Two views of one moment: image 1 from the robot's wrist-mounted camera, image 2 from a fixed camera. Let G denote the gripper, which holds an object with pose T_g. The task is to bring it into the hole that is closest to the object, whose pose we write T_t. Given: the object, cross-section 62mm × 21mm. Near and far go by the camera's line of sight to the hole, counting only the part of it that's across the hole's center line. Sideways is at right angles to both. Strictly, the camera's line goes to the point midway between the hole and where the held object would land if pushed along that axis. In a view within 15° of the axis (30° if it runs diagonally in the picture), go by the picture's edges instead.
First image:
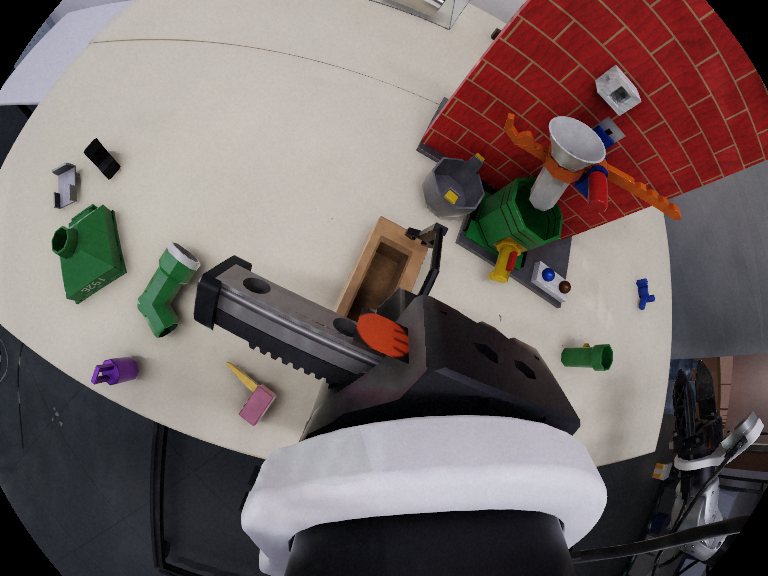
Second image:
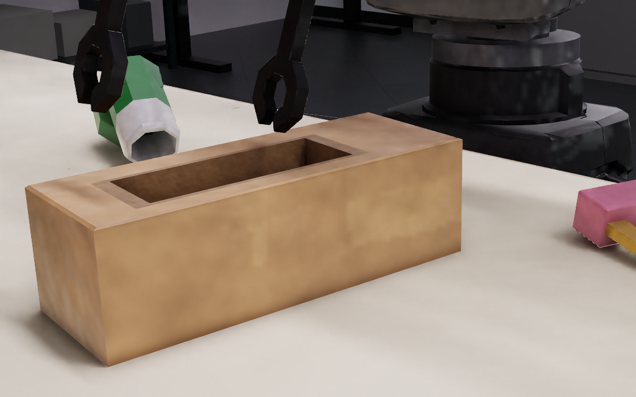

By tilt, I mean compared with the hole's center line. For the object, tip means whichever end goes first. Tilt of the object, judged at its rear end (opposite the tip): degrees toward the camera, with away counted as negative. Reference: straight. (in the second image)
-4°

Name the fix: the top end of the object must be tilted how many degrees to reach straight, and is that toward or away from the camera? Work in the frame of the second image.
4 degrees toward the camera

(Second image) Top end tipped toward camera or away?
away

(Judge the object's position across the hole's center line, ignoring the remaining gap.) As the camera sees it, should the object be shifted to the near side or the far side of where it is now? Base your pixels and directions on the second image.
the near side

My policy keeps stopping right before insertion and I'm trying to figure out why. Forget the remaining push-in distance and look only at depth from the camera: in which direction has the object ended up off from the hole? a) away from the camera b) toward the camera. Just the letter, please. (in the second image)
a

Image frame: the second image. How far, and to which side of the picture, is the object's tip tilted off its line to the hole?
16° to the left

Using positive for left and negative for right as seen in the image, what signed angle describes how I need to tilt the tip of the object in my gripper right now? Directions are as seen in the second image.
-16°

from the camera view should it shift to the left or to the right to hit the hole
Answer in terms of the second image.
to the right

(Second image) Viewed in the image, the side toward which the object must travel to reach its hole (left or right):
Right
